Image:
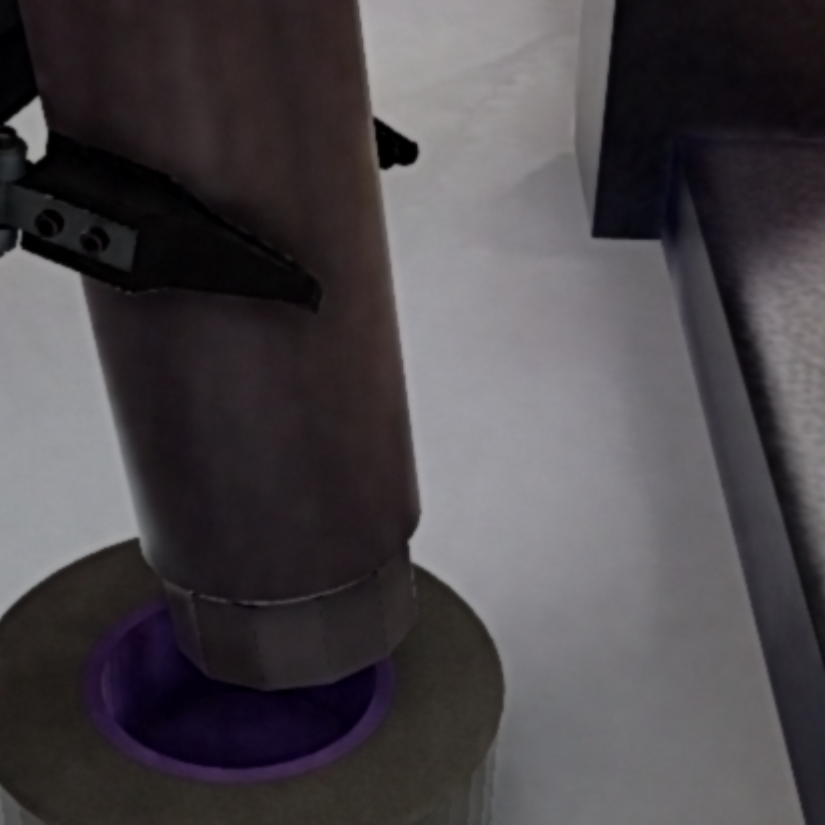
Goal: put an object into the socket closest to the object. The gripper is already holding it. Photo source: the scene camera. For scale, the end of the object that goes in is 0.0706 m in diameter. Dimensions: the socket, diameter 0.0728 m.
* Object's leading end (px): (297, 615)
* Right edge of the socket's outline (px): (376, 673)
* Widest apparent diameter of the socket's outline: 274 px
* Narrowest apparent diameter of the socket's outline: 174 px
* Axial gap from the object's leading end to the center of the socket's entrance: 23 mm
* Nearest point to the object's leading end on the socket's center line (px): (237, 610)
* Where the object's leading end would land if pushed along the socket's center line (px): (298, 682)
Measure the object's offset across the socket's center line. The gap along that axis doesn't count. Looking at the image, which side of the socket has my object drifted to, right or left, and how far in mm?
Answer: Right, 15 mm
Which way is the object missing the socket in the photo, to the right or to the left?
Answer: It's missing it to the right.
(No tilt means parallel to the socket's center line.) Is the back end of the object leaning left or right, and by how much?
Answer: Left, 8°
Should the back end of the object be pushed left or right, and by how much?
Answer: Right, 8°
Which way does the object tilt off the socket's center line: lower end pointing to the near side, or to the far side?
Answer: Near side
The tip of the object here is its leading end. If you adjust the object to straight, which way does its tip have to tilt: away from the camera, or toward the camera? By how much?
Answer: Away from the camera, 4 degrees
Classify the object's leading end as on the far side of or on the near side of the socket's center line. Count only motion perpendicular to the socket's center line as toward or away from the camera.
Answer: Near side
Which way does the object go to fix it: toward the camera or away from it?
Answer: Away from the camera, 3 mm.
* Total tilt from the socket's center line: 9°
